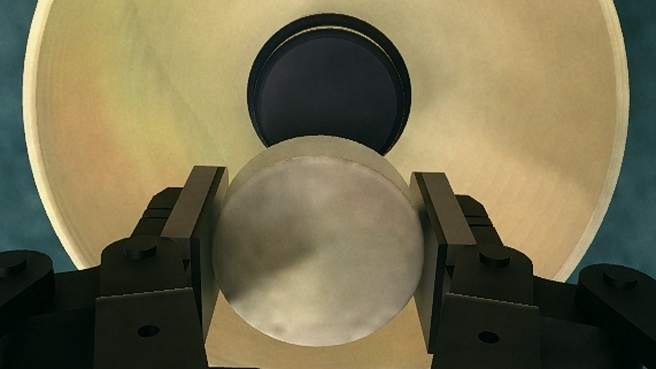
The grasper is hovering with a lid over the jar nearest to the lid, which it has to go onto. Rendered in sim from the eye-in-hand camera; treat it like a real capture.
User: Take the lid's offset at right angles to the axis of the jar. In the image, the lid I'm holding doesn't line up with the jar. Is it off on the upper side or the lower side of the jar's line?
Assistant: lower

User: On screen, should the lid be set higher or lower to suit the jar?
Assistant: higher

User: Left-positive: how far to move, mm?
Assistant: -2 mm

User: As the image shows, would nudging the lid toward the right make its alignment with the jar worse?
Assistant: No

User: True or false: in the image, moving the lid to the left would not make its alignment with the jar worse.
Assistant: False

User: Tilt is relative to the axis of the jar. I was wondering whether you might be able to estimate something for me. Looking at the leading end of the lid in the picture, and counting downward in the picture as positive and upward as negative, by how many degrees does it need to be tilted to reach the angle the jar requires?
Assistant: +7°

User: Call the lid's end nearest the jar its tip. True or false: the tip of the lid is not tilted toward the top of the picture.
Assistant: False

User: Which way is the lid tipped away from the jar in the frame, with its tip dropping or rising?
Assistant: rising
